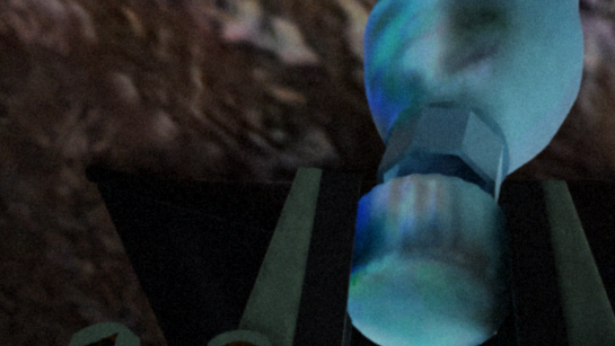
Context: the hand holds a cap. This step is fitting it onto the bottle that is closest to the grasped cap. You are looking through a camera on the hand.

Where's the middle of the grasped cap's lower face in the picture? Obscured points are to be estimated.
(427, 230)

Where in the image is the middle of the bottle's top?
(435, 197)

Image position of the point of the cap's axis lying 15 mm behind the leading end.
(426, 289)

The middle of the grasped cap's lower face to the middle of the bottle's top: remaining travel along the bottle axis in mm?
14 mm

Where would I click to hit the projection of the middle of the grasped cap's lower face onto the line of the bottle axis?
(424, 237)

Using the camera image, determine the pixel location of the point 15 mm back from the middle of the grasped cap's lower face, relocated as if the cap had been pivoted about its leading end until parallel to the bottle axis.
(414, 279)

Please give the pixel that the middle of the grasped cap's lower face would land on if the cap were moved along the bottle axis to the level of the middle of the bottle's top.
(438, 190)

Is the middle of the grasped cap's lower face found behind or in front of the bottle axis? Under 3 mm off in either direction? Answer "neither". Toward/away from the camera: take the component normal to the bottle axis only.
neither

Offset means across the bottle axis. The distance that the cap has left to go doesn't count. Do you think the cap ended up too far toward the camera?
Yes

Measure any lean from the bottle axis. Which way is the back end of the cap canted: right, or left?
It's canted right.

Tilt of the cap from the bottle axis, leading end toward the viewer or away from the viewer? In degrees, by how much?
toward, 7°

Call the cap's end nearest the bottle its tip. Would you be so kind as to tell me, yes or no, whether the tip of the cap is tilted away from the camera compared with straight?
No

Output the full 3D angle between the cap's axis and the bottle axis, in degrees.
13°
